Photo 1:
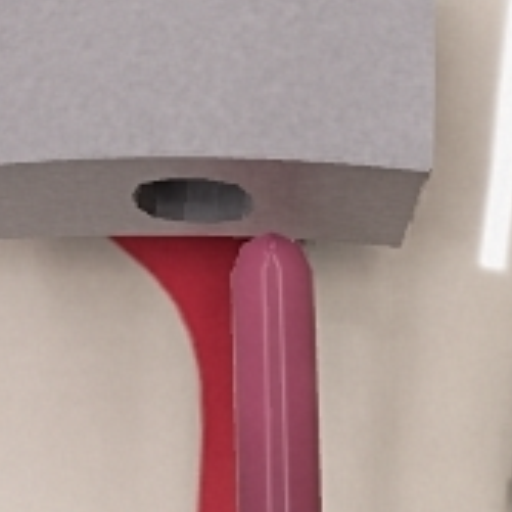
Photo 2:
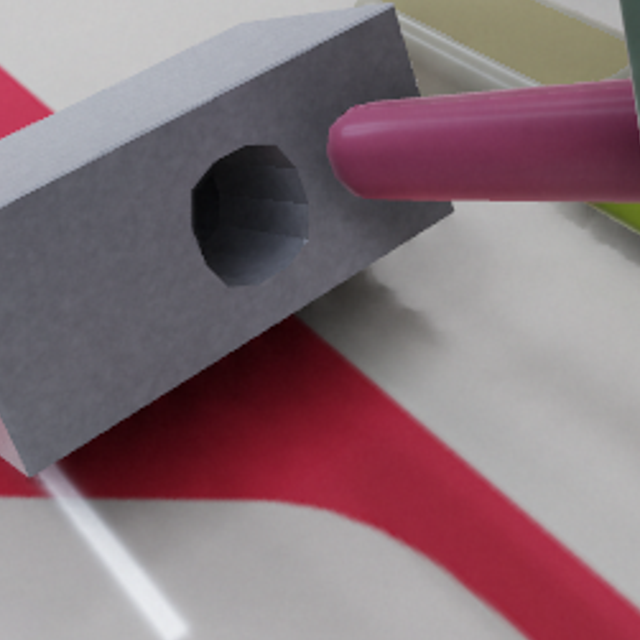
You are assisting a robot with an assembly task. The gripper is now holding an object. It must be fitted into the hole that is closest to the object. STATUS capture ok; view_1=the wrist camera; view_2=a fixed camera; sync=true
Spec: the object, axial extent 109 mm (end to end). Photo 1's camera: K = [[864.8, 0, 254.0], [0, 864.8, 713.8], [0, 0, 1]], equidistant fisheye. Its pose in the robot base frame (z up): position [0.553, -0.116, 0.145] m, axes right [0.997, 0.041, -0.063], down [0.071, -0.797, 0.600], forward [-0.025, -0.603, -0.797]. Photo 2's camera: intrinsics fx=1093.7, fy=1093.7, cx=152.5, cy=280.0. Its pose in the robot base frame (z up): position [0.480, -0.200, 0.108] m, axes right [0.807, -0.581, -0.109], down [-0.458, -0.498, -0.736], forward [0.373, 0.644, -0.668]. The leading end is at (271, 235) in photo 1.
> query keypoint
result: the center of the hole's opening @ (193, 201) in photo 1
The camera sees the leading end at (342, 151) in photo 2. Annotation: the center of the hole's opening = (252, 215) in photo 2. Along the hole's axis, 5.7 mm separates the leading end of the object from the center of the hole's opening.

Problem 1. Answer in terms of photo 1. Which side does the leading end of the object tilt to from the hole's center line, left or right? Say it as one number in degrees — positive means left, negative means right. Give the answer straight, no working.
5
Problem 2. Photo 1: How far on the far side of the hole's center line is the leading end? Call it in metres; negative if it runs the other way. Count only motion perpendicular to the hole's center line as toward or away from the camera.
-0.004
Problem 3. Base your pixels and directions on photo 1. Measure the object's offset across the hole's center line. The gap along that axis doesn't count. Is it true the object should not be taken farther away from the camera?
No
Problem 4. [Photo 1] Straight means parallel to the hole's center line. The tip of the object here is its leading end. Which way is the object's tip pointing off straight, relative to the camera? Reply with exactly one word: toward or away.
away
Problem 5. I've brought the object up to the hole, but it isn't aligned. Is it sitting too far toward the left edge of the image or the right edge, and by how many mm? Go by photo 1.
The right edge, 10 mm
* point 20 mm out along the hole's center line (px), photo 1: (181, 346)
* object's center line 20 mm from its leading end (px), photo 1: (276, 389)
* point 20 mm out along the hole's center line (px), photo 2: (366, 232)
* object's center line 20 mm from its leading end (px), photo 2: (485, 145)
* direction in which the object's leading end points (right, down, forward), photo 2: [-0.54, -0.07, 0.84]
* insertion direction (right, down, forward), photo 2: [-0.48, -0.13, 0.87]
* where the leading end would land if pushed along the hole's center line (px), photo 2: (311, 150)
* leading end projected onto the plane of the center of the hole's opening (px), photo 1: (274, 194)
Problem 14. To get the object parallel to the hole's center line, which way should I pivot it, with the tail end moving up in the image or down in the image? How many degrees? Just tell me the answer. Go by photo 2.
4 deg down
